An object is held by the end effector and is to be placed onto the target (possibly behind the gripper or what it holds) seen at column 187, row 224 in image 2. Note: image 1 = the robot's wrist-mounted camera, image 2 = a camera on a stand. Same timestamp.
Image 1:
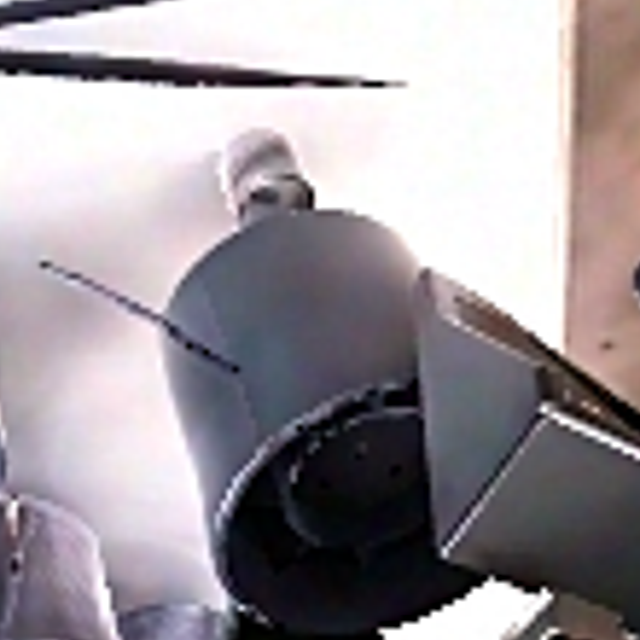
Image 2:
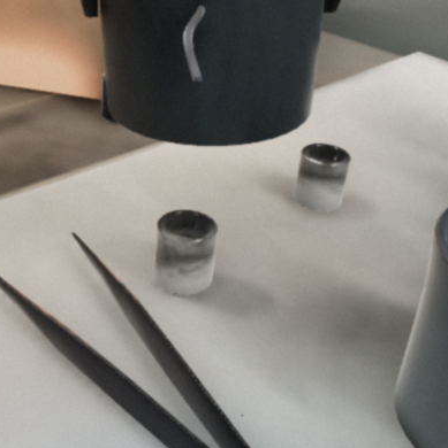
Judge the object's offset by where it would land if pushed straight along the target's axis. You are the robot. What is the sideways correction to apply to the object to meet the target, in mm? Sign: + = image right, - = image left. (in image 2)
-2.5 mm

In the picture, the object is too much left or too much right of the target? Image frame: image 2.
Too much right

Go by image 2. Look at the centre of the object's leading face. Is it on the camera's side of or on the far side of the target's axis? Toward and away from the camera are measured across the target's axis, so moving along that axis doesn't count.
Camera's side

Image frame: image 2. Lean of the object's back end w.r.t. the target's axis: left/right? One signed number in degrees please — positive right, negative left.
-4

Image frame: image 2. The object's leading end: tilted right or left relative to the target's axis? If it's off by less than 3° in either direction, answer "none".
Right

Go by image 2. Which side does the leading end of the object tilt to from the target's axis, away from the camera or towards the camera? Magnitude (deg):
1° away

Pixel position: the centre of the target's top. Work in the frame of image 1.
(276, 210)

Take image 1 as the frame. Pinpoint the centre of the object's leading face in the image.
(298, 330)

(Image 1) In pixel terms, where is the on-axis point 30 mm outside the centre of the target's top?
(312, 298)

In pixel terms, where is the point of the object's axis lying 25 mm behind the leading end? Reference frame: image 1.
(342, 416)

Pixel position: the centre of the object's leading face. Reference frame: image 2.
(209, 103)

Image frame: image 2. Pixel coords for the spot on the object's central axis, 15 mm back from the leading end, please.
(210, 45)

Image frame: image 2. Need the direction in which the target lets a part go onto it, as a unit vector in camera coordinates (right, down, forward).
[-0.08, 0.85, 0.52]

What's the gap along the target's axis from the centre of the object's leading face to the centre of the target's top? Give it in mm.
39.9 mm

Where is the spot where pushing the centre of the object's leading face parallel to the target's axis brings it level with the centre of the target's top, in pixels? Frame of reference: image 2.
(195, 233)

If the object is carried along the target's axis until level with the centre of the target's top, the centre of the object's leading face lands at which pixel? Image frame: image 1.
(252, 208)
